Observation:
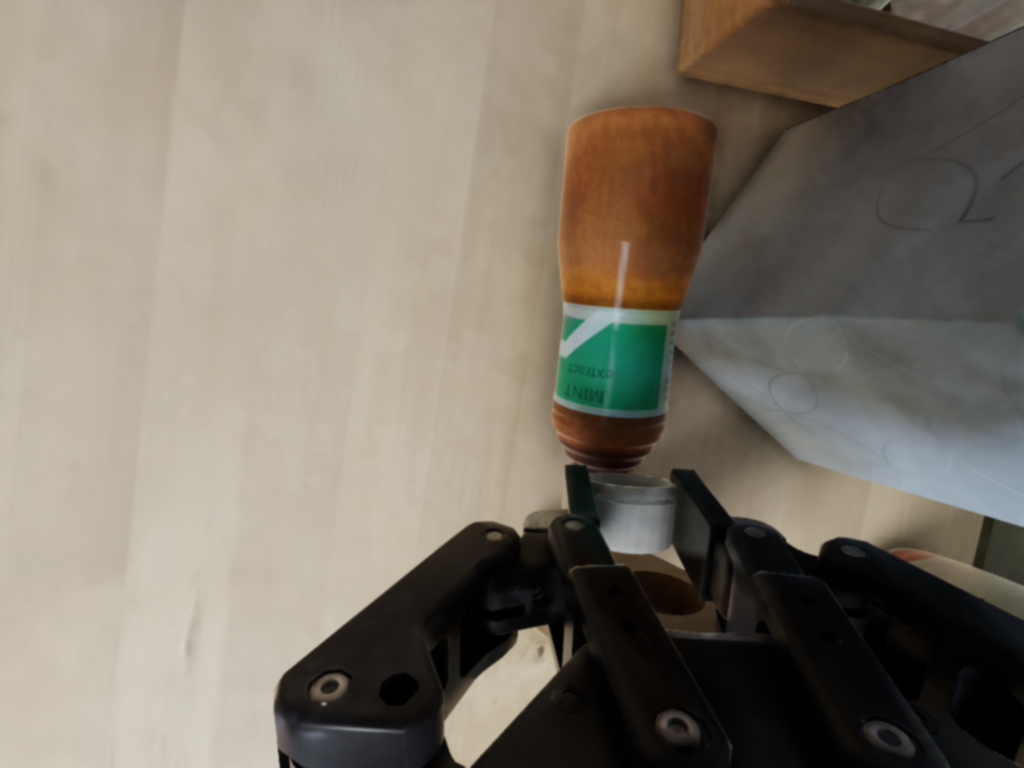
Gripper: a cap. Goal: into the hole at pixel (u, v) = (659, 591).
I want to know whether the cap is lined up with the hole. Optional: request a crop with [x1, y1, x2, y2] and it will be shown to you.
[410, 410, 750, 750]
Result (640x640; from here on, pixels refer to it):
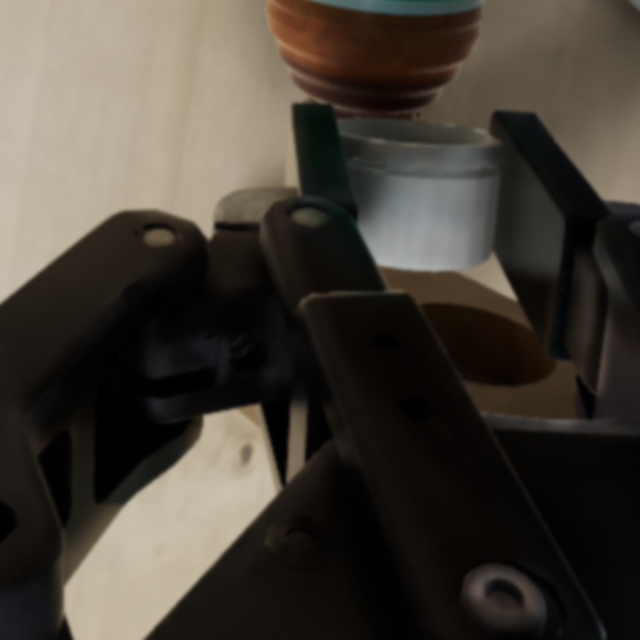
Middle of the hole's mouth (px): (470, 341)
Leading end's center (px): (404, 249)
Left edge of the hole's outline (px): (386, 323)
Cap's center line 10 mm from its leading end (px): (407, 189)
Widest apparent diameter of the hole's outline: 174 px
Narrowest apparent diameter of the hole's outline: 74 px
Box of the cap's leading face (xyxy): [321, 227, 492, 275]
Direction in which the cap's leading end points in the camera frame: [-0.05, 1.00, -0.03]
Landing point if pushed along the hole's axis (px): (391, 379)
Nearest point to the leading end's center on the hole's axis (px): (483, 222)
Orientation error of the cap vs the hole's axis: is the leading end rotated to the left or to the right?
Right
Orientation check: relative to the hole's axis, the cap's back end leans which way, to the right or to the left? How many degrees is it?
4° left
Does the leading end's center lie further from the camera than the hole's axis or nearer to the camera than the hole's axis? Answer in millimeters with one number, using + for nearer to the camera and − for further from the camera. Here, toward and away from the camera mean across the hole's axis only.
20
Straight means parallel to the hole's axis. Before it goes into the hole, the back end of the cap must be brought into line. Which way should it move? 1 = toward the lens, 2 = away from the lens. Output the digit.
1
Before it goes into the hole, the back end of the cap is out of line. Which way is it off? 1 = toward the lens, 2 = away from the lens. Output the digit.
2
